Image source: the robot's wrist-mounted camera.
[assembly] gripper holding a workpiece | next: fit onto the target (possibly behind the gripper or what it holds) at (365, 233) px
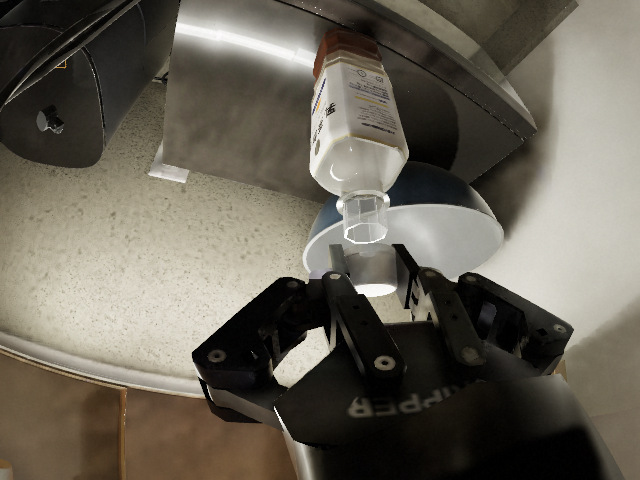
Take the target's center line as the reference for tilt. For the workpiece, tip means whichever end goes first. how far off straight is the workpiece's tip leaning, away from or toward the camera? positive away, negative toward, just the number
-2.8°
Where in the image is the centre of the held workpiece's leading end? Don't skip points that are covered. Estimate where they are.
[367, 253]
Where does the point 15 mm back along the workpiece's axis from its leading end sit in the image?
[369, 279]
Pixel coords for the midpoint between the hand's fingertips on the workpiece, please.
[365, 259]
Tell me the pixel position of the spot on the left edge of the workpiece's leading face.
[339, 256]
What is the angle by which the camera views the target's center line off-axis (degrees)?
61.9°
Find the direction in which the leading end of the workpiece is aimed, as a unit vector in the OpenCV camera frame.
[-0.01, -0.91, 0.42]
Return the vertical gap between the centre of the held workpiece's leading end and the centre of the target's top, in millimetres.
13 mm
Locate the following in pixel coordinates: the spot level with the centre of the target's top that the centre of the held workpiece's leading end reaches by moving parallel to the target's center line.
[365, 233]
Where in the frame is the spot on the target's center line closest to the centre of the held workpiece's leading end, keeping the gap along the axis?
[367, 254]
